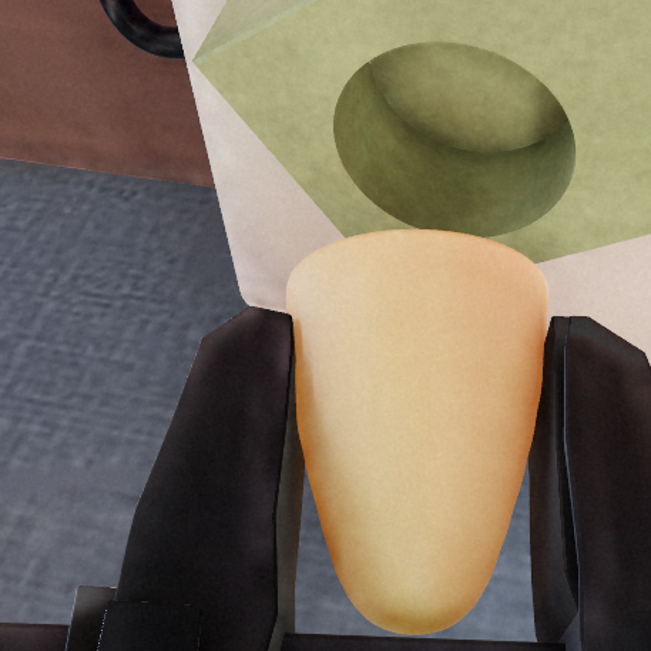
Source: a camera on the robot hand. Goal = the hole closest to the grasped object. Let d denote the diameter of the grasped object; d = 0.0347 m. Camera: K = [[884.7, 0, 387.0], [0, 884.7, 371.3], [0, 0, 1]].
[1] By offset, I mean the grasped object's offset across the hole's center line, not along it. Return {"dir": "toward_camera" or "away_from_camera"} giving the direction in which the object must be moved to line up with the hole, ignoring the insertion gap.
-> {"dir": "toward_camera"}
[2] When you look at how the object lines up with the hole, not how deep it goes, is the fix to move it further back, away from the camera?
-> No
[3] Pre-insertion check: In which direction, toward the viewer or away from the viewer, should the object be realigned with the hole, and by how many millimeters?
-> Toward the viewer, 4 mm
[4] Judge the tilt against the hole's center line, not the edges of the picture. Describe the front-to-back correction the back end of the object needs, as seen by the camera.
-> Leaning toward the camera
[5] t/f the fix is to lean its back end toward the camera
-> true
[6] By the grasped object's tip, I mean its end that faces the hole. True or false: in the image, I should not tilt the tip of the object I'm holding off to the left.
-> True
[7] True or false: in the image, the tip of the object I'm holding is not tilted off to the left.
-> False
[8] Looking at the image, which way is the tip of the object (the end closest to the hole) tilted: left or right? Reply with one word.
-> left
